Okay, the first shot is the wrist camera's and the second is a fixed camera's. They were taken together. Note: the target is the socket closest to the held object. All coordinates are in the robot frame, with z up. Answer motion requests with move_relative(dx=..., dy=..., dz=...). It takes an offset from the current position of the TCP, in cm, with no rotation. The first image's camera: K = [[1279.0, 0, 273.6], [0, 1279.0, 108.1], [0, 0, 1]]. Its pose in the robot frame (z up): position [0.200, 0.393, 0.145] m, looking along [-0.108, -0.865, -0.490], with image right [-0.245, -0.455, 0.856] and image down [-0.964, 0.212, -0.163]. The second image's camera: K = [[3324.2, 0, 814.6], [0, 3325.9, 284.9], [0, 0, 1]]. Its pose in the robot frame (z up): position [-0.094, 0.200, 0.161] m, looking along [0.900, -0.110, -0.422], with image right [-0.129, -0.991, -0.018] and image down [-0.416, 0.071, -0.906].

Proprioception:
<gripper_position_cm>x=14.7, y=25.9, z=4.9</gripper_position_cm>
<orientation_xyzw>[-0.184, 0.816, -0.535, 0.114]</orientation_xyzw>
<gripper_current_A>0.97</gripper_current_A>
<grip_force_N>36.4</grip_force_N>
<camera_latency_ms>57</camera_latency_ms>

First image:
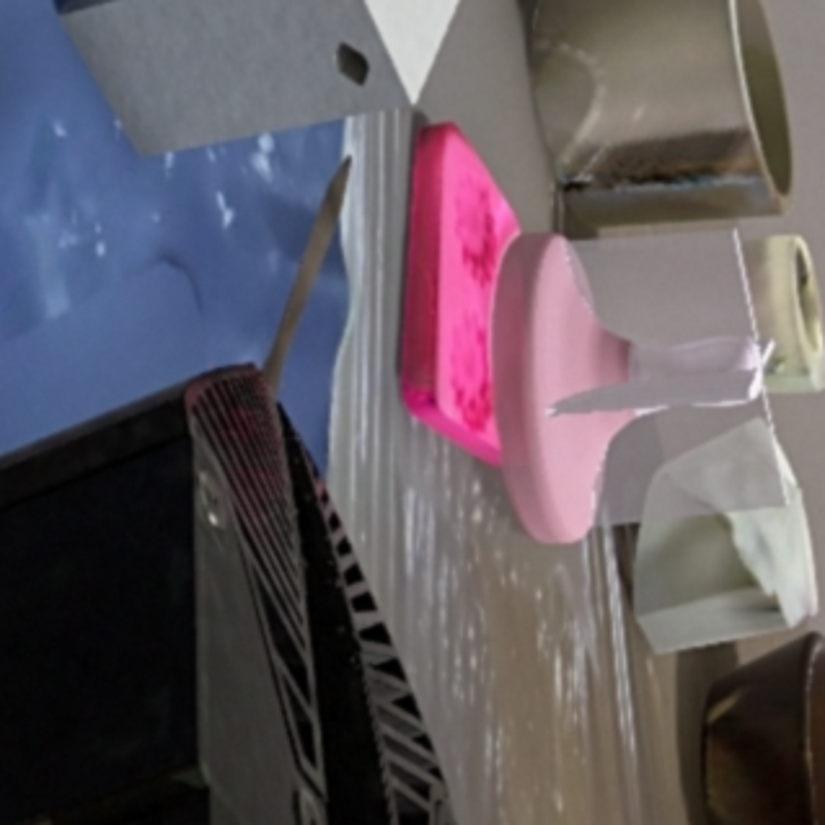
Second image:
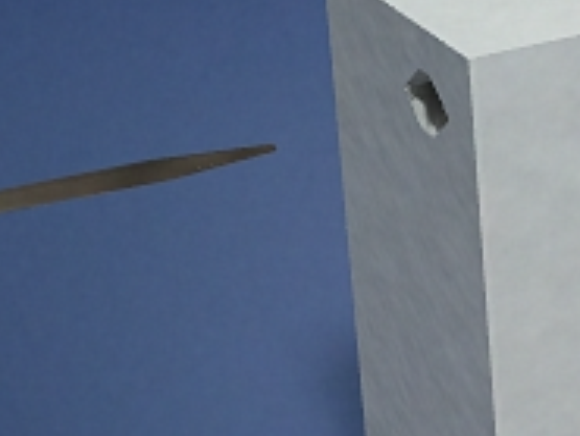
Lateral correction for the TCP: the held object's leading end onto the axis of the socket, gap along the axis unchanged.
move_relative(dx=0.6, dy=0.3, dz=-0.2)
